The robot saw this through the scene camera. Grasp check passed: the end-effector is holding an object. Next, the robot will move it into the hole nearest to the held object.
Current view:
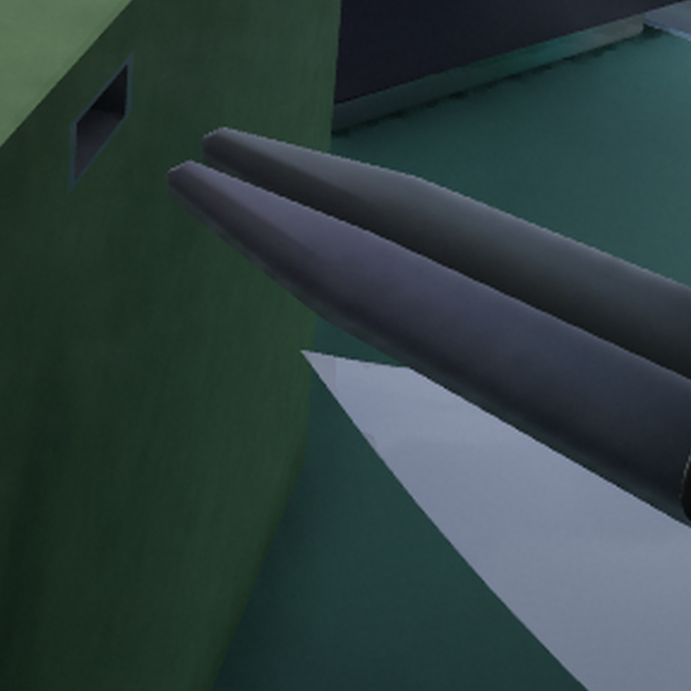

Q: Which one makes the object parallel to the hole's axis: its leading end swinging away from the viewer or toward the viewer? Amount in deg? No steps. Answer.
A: Away, 3 degrees

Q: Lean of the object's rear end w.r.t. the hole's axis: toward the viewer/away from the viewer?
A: Away

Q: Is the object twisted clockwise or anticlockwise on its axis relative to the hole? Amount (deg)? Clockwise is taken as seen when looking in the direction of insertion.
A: Anticlockwise, 8 degrees

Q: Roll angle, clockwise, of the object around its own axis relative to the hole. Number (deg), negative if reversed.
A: -8

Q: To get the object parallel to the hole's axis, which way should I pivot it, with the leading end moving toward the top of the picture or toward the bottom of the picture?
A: Down

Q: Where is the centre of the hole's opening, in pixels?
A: [102, 119]

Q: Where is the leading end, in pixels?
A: [180, 154]

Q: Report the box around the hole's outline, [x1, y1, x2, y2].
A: [74, 62, 128, 180]

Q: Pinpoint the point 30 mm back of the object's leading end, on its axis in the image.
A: [569, 341]

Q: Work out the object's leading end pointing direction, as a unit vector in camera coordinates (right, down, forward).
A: [-0.90, -0.41, 0.15]

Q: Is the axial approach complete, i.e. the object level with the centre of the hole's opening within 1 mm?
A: No

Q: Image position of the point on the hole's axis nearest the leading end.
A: [195, 134]

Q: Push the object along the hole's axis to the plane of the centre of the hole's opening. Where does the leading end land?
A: [85, 139]

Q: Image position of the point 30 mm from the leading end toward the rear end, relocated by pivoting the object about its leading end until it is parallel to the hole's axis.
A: [604, 221]

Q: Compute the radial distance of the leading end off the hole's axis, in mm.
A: 3.9 mm
